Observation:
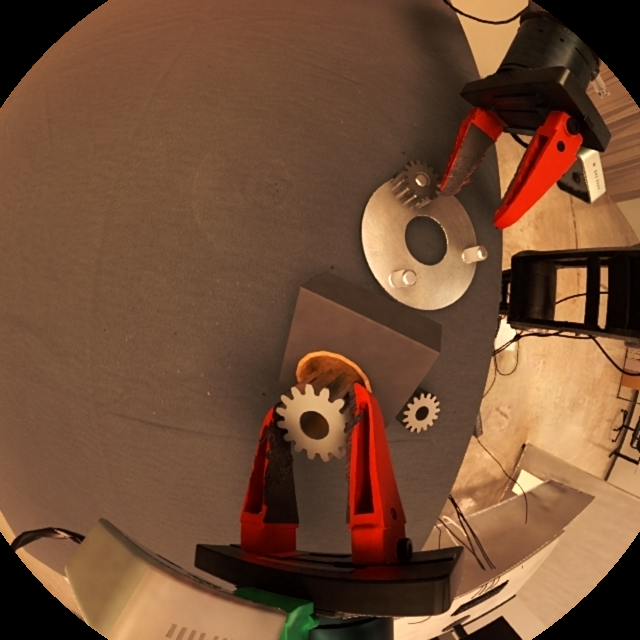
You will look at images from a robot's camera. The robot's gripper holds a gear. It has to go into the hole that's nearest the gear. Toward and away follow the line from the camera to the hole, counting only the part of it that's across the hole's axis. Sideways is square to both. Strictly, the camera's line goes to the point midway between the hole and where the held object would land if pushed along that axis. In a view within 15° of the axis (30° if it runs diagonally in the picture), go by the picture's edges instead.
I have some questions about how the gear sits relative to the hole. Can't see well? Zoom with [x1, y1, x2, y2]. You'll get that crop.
[260, 320, 430, 490]
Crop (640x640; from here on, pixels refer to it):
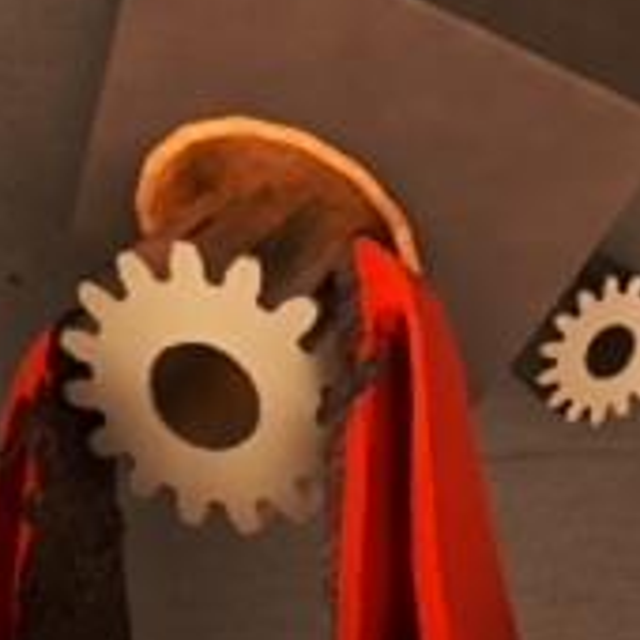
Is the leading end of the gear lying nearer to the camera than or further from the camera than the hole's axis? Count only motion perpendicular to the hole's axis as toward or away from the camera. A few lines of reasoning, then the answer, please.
Leading end at (276, 319), hole at (271, 248)
Gap along the axis ≈ 15.8 mm
Pushed straight in, it lands at (314, 254)
Its miss has a component of 17.6 px nearer to the camera
Scale that way ≈ 4.36 px/mm
Offset = 17.6 / 4.36 = 4.0 mm
Final answer: nearer
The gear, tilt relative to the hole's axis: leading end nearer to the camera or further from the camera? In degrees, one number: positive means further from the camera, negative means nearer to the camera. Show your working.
If it were straight, the gear would be seen about 50° from end-on
It's seen about 32° from end-on
Its rear end leans 50 - 32 = 18° nearer to the camera, so its leading end points further from the camera
Final answer: 18
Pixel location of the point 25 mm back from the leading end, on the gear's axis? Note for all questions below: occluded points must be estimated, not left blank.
(204, 395)
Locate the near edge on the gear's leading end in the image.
(351, 210)
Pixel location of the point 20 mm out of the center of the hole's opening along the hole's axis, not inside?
(218, 330)
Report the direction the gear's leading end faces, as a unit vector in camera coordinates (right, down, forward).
[0.40, -0.10, 0.91]
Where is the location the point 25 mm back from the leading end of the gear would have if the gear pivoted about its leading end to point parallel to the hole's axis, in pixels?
(201, 442)
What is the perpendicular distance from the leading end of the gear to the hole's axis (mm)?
7.5 mm
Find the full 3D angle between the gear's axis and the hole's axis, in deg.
19 deg
